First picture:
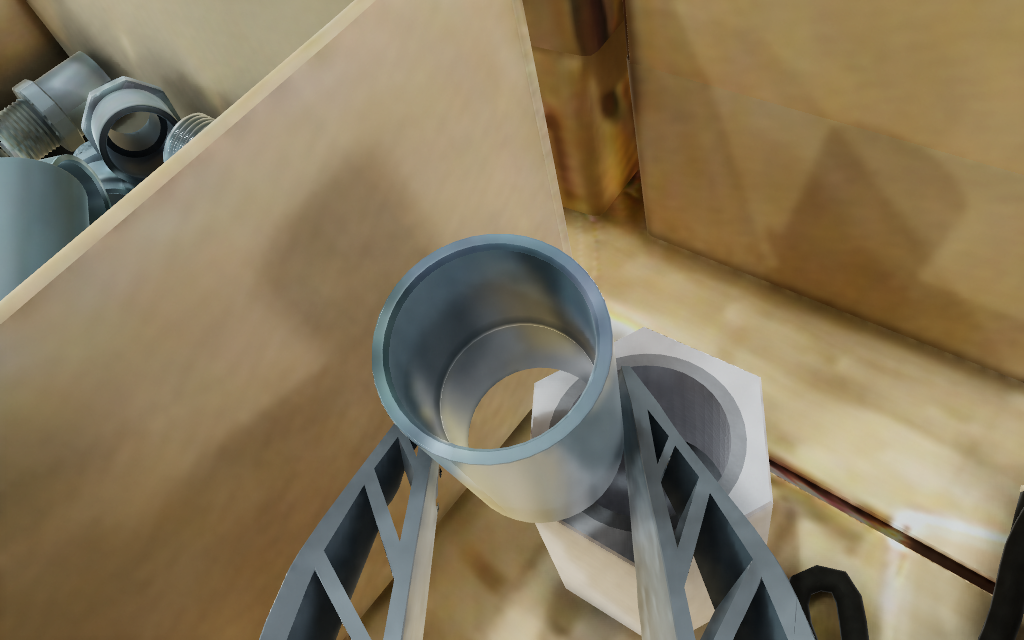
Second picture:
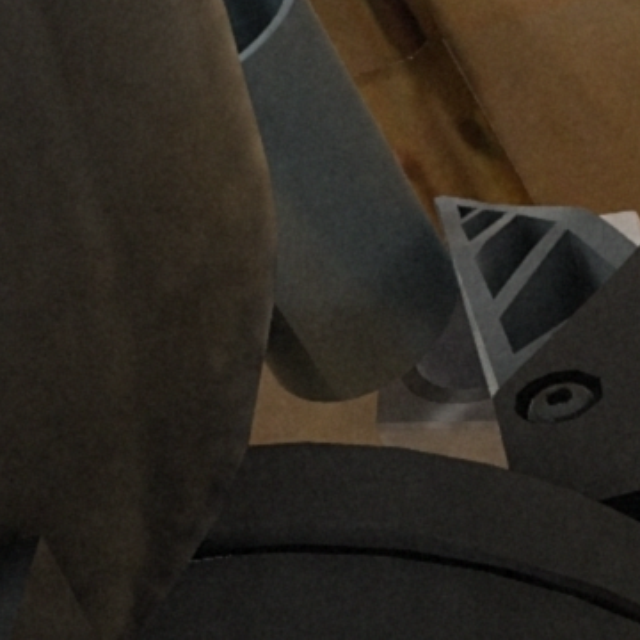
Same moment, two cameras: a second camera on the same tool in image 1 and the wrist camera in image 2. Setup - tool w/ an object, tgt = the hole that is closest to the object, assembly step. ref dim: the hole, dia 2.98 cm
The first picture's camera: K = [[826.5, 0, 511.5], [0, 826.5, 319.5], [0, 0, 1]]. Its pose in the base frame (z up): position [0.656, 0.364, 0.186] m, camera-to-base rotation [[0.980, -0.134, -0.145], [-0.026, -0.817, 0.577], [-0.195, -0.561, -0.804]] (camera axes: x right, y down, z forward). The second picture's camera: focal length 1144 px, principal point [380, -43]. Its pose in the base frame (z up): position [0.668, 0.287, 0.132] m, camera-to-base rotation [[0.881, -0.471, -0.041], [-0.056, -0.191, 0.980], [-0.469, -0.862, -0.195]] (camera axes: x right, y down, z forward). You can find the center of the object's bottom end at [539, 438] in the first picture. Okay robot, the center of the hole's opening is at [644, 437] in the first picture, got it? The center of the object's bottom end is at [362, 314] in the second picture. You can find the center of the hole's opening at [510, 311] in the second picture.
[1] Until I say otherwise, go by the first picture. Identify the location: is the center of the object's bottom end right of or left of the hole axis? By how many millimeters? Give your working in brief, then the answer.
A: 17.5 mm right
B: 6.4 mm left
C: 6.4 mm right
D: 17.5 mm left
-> Leading end at [539, 438], hole at [644, 437]
Gap along the axis ≈ 11.6 mm
Pushed straight in, it lands at [550, 467]
Its miss has a component of 98.2 px left
Scale that way ≈ 5.61 px/mm
Offset = 98.2 / 5.61 = 17.5 mm
=> D
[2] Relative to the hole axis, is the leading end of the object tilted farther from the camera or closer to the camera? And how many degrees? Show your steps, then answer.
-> Leading end at [539, 438]
30 mm back along its center line: [513, 387]
If it were straight, that would be at [503, 341]
The difference has a component of 44.1 px closer to the camera
At about 6.15 px/mm, that's 44.1 / 6.15 = 7.2 mm
Its top leans asin(7.2 / 30) = 14° that way, so its leading end points farther from the camera
=> 14° farther
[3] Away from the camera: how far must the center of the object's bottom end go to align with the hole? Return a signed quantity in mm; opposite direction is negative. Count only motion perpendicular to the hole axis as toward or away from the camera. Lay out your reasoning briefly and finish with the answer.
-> The first picture: leading end at [539, 438], hole at [644, 437]
The second picture: leading end at [362, 314], hole at [510, 311]
Let g be the gap along the axis, d the offset away from the first picture's camera, and s the offset to the right in the first picture
s ≈ -17.5 mm
In the first picture it looks 2.0 mm out along the axis: 0.45 g + 0.89 d + 0.12 s = 2.0
In the second picture it looks 9.1 mm out along the axis: 0.87 g + 0.49 d + 0.02 s = 9.1
Solving: g = 11.6 mm, d = -1.2 mm
=> 1.2
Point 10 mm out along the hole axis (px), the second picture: [477, 252]
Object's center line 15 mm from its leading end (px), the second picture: [313, 235]
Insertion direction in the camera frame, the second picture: [0.47, 0.86, 0.19]
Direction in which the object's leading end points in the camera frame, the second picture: [0.41, 0.81, 0.42]
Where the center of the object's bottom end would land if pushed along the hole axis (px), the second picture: [403, 382]
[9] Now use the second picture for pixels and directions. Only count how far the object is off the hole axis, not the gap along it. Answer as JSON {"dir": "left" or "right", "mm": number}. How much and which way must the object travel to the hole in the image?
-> {"dir": "right", "mm": 17.5}
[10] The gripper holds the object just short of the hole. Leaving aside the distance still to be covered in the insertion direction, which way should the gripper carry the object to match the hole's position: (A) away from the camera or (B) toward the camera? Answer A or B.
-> A
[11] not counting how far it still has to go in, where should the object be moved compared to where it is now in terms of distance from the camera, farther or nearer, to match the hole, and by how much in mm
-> farther, 1.1 mm
